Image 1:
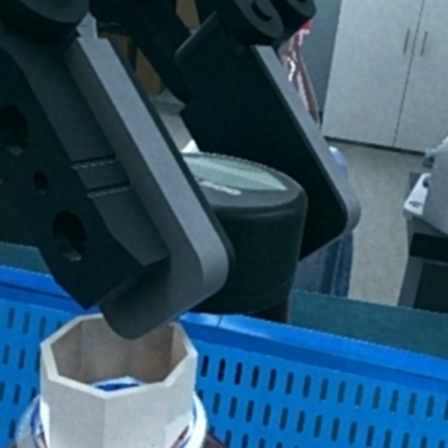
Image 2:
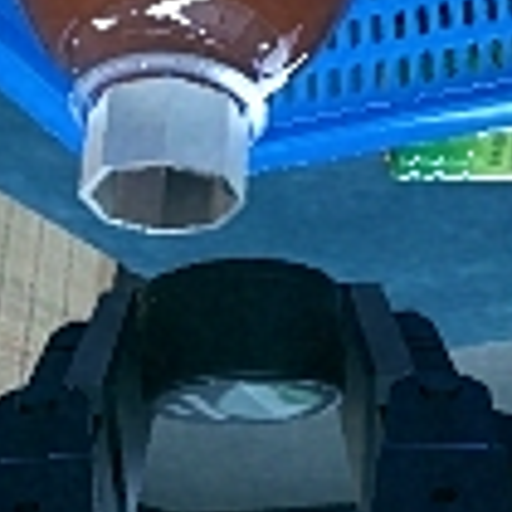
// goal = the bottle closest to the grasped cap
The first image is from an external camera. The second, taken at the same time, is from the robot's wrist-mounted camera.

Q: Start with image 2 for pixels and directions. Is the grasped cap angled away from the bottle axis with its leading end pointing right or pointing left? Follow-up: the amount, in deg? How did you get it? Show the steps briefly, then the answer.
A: Leading end at [239, 295]
10 mm back along its center line: [241, 358]
If it were straight, that would be at [237, 358]
The difference has a component of 4.5 px right
At about 6.75 px/mm, that's 4.5 / 6.75 = 0.7 mm
Its back end leans asin(0.7 / 10) = 4° that way, so its leading end points left
So: 4° left
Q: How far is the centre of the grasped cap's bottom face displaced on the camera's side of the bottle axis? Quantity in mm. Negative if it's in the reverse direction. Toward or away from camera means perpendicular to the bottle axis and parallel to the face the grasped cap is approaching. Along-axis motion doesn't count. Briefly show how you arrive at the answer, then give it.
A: Image 2: leading end at [239, 295], bottle at [162, 200]
Image 1: leading end at [204, 271], bottle at [121, 349]
Let g be the gap along the axis, d the offset away from image 2's camera, and s the offset to the right in image 2
s ≈ 12.5 mm
In image 2 it looks 13.5 mm out along the axis: 0.89 g + 0.45 d - 0.02 s = 13.5
In image 1 it looks 12.8 mm out along the axis: 0.82 g - 0.45 d + 0.36 s = 12.8
Solving: g = 12.9 mm, d = 5.1 mm
So: -5.1
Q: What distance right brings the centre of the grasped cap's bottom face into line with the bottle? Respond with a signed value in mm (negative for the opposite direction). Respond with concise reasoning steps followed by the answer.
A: Leading end at [239, 295], bottle at [162, 200]
Gap along the axis ≈ 12.9 mm
Pushed straight on, it lands at [242, 219]
Its miss has a component of 81.3 px right
Scale that way ≈ 6.48 px/mm
Offset = 81.3 / 6.48 = 12.5 mm
So: -12.5
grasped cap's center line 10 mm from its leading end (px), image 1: [213, 217]
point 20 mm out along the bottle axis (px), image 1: [126, 241]
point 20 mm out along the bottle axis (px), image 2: [153, 324]
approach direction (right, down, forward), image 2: [0.01, -0.93, 0.37]
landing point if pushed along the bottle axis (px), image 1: [198, 335]
